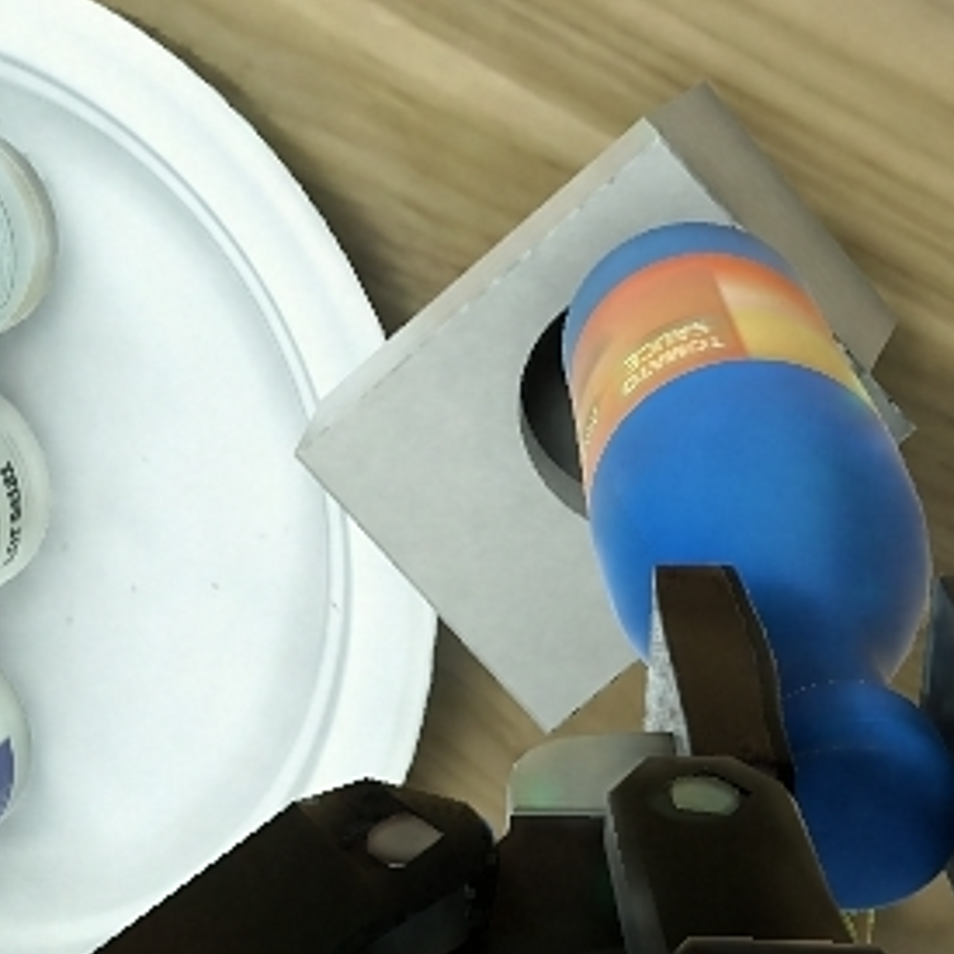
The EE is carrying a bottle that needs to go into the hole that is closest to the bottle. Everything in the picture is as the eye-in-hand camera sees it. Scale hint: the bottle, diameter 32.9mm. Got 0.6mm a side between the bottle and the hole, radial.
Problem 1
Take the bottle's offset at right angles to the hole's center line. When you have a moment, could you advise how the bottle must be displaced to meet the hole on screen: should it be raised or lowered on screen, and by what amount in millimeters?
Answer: Lowered, 9.5 mm
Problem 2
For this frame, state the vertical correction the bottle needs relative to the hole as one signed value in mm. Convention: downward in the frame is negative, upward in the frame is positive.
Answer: -9.5 mm
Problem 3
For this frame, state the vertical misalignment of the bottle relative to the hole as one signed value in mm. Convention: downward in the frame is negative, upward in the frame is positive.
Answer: +9.5 mm
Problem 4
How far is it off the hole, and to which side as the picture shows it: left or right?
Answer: 4.8 mm to the right
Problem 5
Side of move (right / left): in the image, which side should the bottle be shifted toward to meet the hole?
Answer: Left
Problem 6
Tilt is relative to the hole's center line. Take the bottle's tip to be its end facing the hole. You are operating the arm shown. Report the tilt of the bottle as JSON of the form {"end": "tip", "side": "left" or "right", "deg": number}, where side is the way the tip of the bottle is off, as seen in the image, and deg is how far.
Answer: {"end": "tip", "side": "left", "deg": 2}
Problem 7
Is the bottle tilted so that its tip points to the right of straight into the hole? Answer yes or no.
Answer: no
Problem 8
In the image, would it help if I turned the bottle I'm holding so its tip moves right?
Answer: Yes
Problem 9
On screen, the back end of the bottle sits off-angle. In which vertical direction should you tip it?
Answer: Up
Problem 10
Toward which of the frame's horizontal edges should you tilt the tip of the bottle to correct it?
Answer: Toward the bottom edge
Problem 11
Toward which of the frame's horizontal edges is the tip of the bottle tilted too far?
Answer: Toward the top edge
